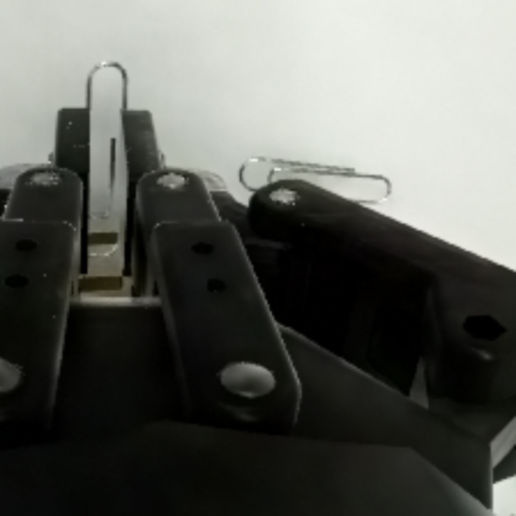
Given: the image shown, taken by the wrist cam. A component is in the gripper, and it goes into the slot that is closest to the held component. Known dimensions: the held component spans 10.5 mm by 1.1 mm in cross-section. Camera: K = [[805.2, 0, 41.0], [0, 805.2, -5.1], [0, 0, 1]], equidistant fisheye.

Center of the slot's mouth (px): [91, 284]
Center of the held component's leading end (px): [100, 259]
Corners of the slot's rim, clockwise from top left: [60, 278], [123, 275], [124, 289], [60, 293]
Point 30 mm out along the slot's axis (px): [85, 179]
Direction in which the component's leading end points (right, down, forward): [0.00, 0.98, 0.21]
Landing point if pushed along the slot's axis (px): [101, 282]
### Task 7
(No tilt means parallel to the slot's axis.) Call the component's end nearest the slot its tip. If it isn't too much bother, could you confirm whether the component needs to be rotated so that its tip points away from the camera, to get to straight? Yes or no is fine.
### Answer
Yes
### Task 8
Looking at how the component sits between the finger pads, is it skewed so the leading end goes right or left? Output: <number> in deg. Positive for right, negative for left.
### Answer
0
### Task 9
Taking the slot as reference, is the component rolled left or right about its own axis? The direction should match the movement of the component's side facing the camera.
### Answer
Right
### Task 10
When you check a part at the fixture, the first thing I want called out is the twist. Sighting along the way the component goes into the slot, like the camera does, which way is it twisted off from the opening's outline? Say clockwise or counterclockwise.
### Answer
counterclockwise
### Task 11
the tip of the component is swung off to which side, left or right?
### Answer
left
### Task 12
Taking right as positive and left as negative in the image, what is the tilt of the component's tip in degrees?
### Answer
-4°
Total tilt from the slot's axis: 8°
